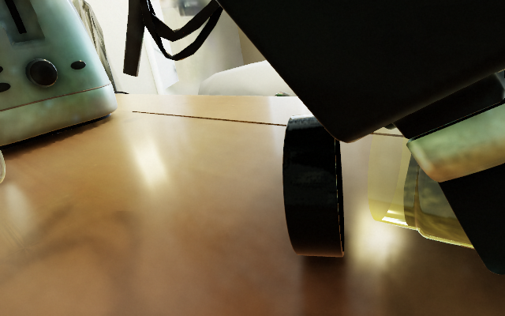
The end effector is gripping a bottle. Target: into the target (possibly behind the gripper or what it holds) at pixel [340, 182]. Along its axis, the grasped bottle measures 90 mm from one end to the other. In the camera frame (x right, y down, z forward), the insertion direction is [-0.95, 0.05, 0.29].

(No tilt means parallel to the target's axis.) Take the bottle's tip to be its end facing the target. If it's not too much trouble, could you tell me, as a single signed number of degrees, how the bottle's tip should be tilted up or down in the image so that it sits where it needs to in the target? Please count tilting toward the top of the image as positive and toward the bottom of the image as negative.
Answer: -10°
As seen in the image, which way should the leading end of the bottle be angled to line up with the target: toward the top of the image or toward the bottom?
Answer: bottom
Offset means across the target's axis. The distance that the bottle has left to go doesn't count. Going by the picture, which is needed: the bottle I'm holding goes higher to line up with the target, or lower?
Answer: lower
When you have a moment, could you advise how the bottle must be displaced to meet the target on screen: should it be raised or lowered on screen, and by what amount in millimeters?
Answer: Lowered, 6.7 mm
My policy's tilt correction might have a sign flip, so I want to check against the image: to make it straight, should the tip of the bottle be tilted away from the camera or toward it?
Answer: The tip should be tilted toward the camera.
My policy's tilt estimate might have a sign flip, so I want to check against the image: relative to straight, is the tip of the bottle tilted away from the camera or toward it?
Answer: The tip is tilted away from the camera.
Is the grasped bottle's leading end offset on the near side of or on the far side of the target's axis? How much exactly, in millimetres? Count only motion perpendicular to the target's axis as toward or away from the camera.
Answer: Unclear from this view: somewhere between 13.0 mm to the near side and 13.0 mm to the far side. I'd look again from closer, or from another side.
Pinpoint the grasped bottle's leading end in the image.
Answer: x=387, y=159
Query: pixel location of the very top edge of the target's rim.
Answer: x=336, y=115
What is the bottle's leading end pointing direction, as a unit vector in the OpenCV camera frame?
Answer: [-0.80, -0.11, 0.58]
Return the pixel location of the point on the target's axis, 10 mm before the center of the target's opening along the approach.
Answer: x=374, y=181
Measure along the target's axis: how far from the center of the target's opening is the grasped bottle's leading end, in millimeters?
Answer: 14.7 mm
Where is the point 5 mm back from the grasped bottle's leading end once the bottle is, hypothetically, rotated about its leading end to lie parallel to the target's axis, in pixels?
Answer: x=404, y=158
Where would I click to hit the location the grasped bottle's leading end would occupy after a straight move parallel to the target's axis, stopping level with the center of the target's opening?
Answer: x=339, y=161
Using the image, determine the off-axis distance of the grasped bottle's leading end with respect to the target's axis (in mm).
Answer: 9.8 mm
